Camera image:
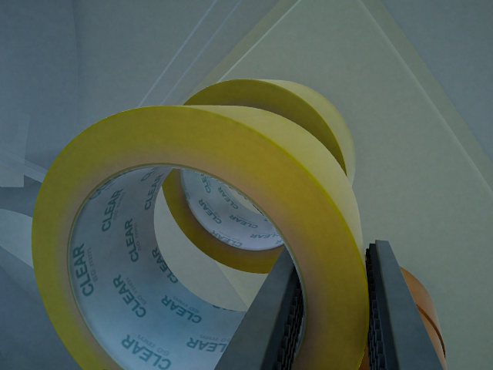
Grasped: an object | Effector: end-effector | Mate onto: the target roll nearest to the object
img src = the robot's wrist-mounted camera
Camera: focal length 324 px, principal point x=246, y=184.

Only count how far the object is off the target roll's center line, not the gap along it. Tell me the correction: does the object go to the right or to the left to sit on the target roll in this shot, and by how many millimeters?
To the left, 8 millimeters
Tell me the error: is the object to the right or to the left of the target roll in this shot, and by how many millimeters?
To the right, 8 millimeters
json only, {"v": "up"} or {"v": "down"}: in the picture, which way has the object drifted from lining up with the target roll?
{"v": "down"}
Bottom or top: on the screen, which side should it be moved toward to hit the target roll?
top
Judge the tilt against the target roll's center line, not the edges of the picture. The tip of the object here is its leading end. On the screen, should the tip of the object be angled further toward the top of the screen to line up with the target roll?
Yes
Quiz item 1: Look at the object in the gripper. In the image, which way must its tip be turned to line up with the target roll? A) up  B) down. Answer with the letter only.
A
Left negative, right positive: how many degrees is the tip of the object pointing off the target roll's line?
-5°
